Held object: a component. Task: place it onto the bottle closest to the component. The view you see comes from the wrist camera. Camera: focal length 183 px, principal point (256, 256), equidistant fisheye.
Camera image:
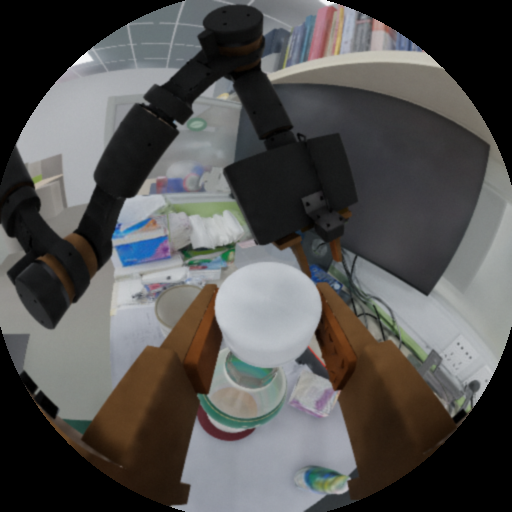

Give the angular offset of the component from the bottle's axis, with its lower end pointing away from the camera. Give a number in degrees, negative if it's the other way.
14
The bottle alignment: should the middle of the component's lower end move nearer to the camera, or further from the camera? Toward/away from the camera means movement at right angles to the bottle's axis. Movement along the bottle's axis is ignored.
Further
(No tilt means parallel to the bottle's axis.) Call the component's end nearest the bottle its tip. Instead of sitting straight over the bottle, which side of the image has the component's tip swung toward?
Right
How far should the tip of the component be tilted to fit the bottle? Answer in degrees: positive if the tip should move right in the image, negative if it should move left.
-8°
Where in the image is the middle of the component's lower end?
(267, 324)
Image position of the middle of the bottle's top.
(254, 357)
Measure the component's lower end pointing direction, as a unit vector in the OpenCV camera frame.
[0.04, 0.73, 0.68]
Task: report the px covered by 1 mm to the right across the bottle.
2.2
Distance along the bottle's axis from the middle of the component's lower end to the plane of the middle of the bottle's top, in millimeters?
29.7 mm
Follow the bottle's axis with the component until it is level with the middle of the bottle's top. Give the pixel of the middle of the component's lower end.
(253, 360)
